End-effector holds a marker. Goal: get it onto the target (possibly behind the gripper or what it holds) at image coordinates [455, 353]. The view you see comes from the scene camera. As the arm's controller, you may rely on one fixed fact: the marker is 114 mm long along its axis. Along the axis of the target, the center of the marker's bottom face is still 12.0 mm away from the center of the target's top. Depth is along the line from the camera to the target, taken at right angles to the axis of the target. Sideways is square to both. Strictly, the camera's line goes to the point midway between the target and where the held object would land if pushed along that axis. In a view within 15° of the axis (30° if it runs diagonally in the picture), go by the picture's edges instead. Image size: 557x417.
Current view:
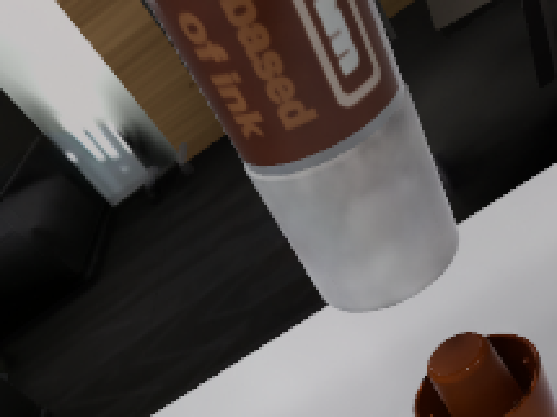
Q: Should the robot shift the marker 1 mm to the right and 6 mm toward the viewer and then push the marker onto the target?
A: Not yet. Tilt the marker's top 6° to the left and 5° away from the viewer, pivoting on its bottom. Then make that move, and guide it straight on.
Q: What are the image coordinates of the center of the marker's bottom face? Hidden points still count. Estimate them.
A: [388, 261]
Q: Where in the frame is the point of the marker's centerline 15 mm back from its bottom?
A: [328, 134]
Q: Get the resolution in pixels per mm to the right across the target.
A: 8.0
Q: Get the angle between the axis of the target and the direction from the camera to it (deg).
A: 56
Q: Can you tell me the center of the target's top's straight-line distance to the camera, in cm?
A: 8.2 cm
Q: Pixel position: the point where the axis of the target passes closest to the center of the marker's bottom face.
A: [407, 276]
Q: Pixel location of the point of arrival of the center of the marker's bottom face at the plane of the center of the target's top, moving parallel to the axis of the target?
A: [436, 336]
